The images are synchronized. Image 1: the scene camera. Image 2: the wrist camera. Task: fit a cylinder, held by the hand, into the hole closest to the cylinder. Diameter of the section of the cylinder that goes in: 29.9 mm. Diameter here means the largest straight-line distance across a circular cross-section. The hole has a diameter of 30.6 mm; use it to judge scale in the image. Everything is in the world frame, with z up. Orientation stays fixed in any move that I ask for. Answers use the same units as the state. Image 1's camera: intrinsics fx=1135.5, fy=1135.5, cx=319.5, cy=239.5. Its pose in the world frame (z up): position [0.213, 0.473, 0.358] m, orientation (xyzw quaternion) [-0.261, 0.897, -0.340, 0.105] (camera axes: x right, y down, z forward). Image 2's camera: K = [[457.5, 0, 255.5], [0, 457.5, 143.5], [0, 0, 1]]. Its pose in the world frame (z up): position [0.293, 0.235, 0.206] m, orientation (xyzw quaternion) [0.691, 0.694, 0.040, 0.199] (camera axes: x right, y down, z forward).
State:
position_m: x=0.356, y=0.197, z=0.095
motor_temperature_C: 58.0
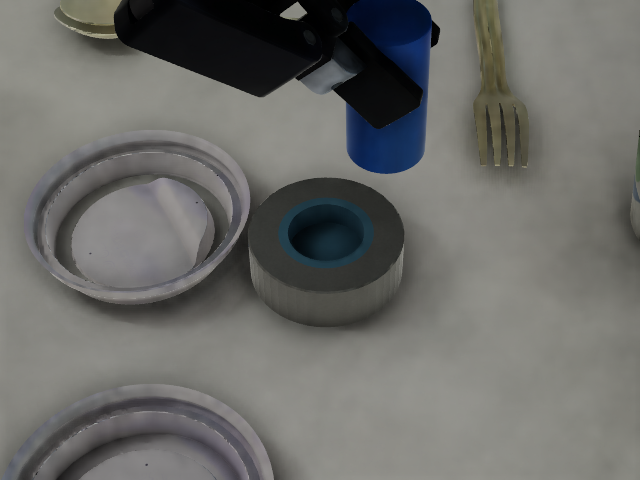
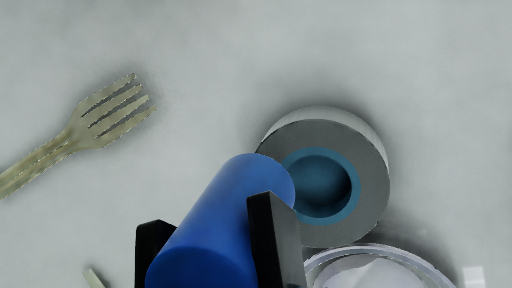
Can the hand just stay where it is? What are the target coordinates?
x=0.356, y=0.197, z=0.095
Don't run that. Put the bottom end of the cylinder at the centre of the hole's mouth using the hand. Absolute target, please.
x=0.371, y=0.215, z=0.056
